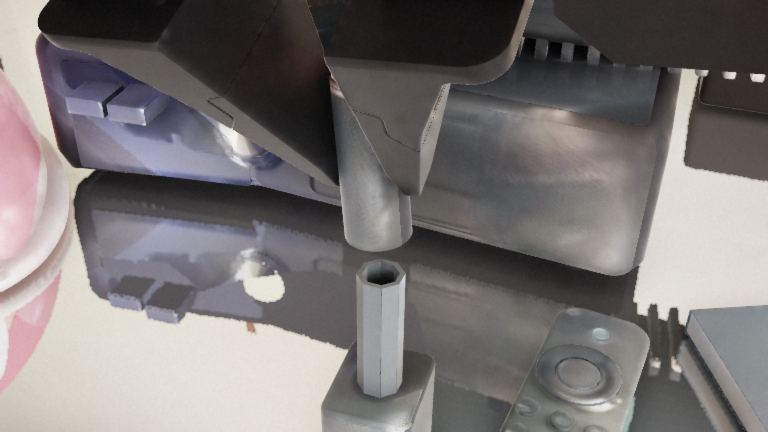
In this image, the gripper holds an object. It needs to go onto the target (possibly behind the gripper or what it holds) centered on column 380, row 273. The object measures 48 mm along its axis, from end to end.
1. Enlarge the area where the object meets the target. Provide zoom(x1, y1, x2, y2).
zoom(260, 90, 480, 310)
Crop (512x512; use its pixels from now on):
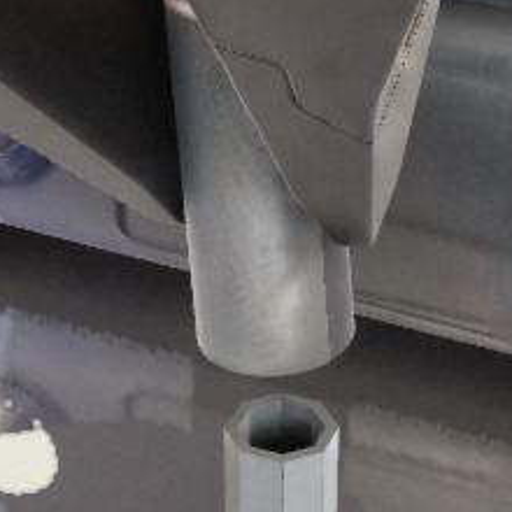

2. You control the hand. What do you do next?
Tilt the object's back end 5 deg right, pivoting on its lower end. Shift the object 2 mm farther from the camera. Then slide it straight on.
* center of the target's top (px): (281, 426)
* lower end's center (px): (276, 331)
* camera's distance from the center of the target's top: 22.3 cm
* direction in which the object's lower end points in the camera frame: [0.07, 0.85, 0.53]
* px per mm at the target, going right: 8.8
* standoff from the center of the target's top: 14 mm
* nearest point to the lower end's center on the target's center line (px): (282, 322)
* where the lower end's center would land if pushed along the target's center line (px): (275, 436)
